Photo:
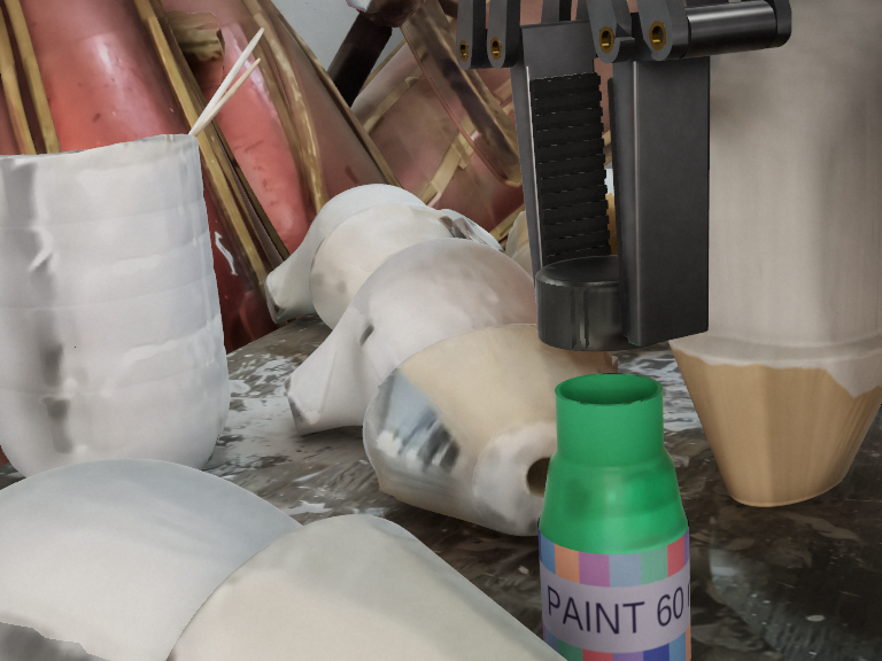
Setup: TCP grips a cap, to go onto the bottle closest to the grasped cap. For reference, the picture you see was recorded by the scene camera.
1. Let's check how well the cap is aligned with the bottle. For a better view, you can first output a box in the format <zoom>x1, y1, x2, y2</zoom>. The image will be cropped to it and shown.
<zoom>500, 210, 750, 460</zoom>
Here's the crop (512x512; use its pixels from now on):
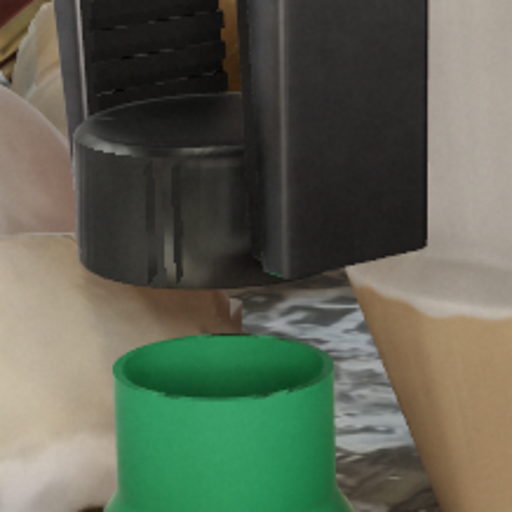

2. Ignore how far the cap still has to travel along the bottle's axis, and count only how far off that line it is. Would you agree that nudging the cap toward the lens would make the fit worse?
No

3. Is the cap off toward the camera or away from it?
away

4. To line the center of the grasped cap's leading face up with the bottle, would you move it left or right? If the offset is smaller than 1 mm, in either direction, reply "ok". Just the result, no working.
ok

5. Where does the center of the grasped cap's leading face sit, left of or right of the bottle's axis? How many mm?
left, 0.3 mm

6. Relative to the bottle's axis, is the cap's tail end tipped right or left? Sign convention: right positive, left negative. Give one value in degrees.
0
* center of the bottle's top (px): (222, 365)
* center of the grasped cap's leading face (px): (216, 251)
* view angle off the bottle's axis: 72°
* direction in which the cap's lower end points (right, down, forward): [0.08, 0.96, 0.25]
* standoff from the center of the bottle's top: 13.7 mm
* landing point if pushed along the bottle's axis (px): (219, 353)
